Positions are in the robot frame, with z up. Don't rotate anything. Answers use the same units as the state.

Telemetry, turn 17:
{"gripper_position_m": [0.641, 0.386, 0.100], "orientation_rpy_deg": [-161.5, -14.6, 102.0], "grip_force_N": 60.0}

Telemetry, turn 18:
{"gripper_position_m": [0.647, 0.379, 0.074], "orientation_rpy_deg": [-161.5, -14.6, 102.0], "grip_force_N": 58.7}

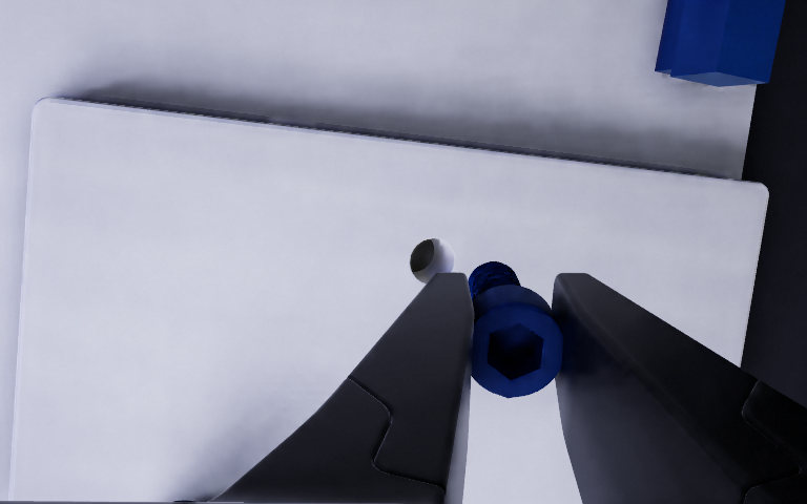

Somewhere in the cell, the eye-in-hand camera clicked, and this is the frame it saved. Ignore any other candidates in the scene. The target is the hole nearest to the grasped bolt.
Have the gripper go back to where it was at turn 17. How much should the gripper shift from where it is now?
[-0.006, 0.007, 0.026]
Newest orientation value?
[-161.5, -14.6, 102.0]
